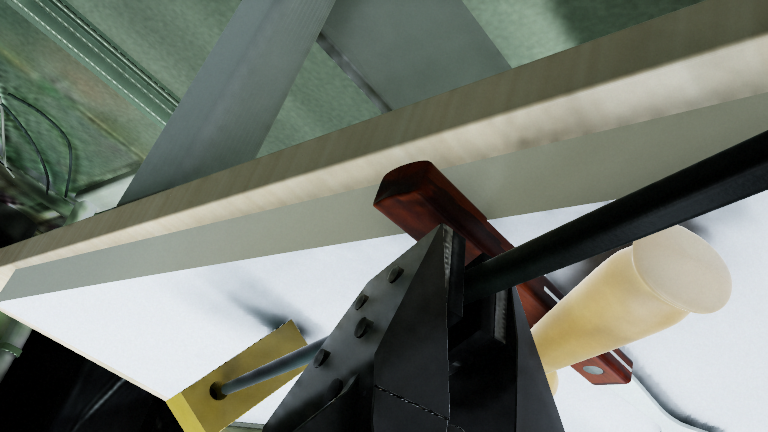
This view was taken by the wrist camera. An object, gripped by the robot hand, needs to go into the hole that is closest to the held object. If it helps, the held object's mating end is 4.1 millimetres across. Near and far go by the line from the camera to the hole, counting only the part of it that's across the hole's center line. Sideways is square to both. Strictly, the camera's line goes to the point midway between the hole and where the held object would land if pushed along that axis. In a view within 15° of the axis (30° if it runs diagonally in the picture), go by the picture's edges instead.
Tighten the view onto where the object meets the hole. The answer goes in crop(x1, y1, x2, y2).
crop(160, 330, 260, 430)
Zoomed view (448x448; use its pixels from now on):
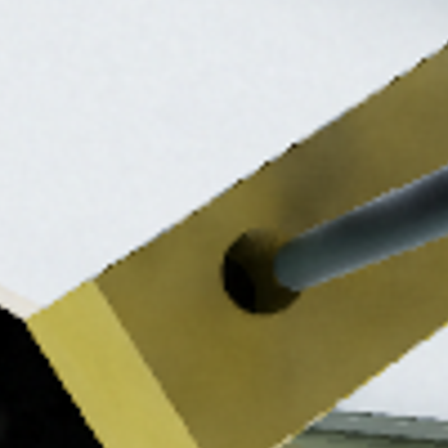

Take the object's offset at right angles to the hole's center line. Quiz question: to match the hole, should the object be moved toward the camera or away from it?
Toward it

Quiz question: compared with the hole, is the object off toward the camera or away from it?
Away from it

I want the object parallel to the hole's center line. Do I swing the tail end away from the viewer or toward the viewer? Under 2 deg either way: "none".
Toward

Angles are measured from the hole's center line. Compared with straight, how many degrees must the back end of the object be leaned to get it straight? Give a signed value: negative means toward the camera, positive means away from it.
-4°
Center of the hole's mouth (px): (264, 271)
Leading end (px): (293, 266)
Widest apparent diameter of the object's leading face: 52 px
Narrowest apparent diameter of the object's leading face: 49 px
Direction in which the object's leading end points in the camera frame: [-0.53, 0.34, 0.78]
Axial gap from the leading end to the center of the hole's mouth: 0.1 mm
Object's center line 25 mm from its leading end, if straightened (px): (394, 212)
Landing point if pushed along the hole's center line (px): (292, 266)
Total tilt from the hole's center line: 4 deg
